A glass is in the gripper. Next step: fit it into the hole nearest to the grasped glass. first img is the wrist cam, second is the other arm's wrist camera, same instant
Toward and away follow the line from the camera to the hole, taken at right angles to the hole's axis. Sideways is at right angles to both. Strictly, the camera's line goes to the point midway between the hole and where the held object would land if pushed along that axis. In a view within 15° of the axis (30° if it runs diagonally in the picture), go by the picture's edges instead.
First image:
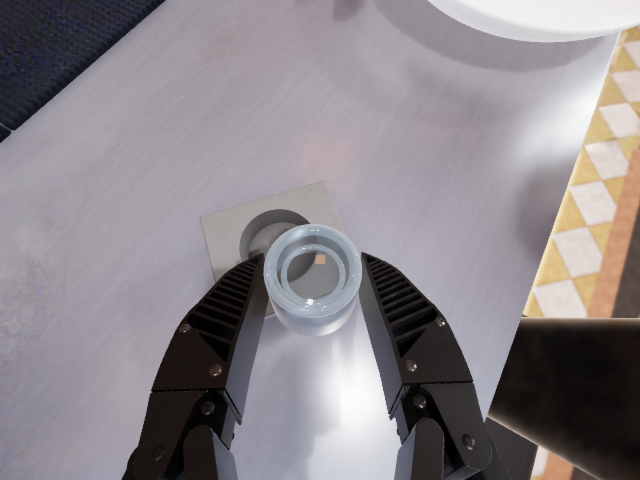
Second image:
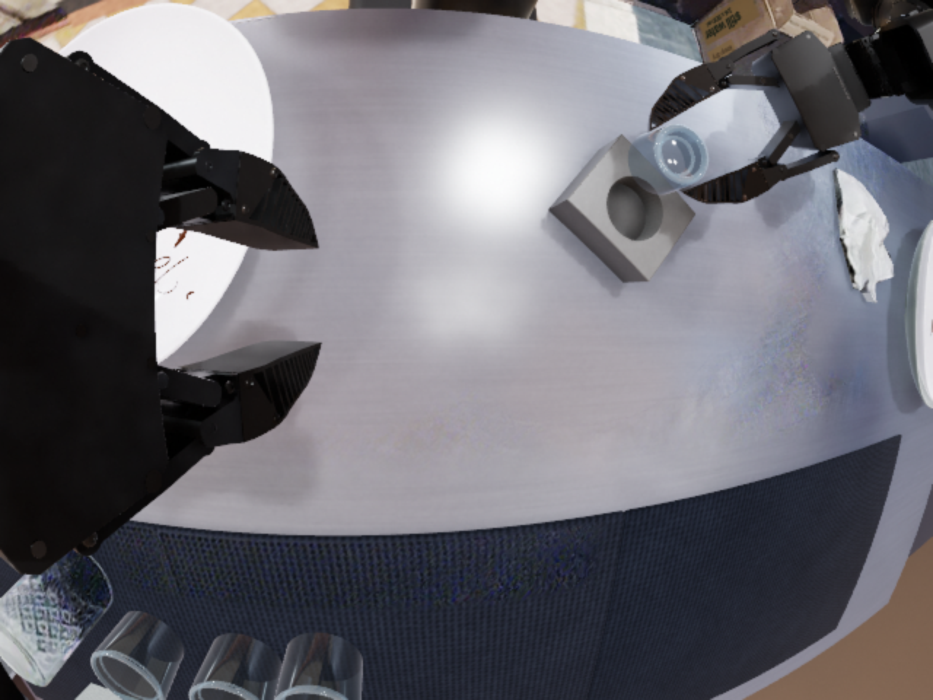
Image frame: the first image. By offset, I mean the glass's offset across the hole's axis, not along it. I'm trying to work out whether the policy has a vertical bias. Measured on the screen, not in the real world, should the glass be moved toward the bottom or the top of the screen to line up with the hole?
Top
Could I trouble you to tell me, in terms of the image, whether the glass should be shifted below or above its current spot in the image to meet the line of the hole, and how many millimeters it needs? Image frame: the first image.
Above, 31.0 mm
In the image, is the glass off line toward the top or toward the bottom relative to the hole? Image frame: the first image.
Toward the bottom
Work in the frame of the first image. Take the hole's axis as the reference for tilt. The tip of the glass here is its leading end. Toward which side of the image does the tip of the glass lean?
Right
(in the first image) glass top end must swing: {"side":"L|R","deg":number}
{"side":"R","deg":2}
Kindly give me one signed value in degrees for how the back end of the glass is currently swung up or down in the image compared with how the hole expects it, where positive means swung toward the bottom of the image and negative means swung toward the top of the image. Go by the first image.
-10°
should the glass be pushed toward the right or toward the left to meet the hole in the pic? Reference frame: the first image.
toward the left
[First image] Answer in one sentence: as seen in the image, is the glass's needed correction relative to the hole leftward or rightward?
Its needed correction is leftward.
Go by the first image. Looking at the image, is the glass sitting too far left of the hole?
No
